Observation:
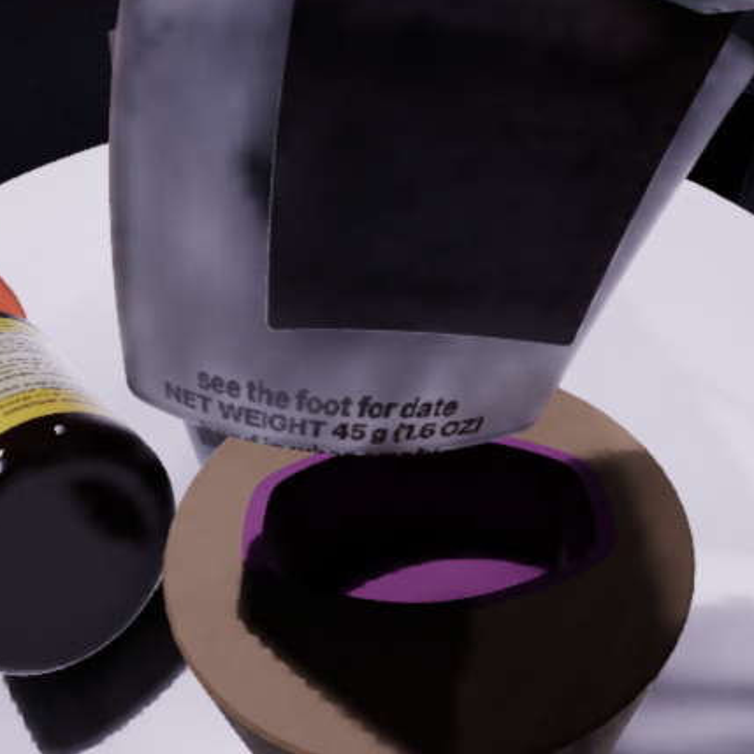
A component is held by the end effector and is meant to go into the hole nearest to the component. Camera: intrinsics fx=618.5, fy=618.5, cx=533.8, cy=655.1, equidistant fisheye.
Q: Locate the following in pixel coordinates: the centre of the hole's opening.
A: (428, 509)

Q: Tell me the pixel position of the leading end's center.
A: (340, 353)

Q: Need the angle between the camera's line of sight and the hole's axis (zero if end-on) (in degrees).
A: 43

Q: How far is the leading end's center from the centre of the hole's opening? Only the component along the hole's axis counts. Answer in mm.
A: 26.2 mm

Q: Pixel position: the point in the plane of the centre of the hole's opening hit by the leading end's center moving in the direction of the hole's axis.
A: (359, 511)

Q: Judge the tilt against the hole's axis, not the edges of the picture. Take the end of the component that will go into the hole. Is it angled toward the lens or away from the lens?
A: Away from the lens
